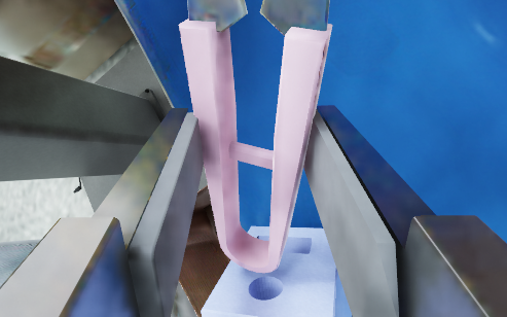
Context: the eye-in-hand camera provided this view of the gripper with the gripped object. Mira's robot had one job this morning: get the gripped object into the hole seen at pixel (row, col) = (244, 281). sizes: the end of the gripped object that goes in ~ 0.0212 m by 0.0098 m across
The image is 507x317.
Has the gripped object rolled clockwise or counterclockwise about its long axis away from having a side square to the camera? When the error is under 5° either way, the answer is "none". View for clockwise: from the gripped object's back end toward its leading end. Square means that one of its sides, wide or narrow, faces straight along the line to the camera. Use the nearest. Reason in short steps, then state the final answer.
Across its leading end, its midline runs from (238, 251) to (267, 262)
Square to the camera, that would run from (237, 256) to (268, 257)
So it's rolled about 20° clockwise
Answer: clockwise
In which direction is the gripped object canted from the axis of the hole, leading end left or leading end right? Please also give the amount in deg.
left, 6°
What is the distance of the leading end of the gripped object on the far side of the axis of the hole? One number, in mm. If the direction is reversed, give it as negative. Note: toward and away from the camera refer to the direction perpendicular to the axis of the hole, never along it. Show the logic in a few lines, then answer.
Leading end at (253, 256), hole at (281, 244)
Gap along the axis ≈ 7.0 mm
Pushed straight in, it lands at (256, 276)
Its miss has a component of 29.2 px towards the camera
Scale that way ≈ 1.65 px/mm
Offset = 29.2 / 1.65 = 17.7 mm
Answer: -17.7
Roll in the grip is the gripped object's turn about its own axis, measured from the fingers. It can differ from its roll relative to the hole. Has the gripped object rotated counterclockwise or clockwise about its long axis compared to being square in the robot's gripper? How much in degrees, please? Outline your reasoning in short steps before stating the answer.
Across its leading end, its midline runs from (238, 251) to (267, 262)
Square in the fingers, that would run from (237, 256) to (268, 256)
So it's rolled about 22° clockwise
Answer: clockwise, 22°
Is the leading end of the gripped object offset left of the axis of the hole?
yes
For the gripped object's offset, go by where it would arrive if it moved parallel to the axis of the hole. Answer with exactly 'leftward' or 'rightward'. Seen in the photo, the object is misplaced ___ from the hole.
leftward
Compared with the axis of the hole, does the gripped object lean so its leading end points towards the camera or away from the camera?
away
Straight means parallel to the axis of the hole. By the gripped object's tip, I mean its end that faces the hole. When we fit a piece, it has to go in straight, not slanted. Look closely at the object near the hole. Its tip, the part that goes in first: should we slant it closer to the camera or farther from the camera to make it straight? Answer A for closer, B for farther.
A
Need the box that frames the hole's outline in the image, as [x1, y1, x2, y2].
[249, 235, 312, 254]
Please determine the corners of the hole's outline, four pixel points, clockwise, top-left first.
(257, 235), (312, 237), (309, 254), (249, 250)
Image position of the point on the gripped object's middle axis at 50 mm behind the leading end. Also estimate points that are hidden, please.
(253, 135)
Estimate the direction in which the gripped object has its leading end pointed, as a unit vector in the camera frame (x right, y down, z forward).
[0.03, 0.83, 0.56]
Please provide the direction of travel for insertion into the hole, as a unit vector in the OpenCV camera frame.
[0.15, 0.98, 0.10]
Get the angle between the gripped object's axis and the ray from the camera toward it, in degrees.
31°
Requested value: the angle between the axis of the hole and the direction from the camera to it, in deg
60°
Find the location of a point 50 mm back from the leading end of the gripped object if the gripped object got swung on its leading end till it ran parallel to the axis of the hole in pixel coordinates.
(230, 104)
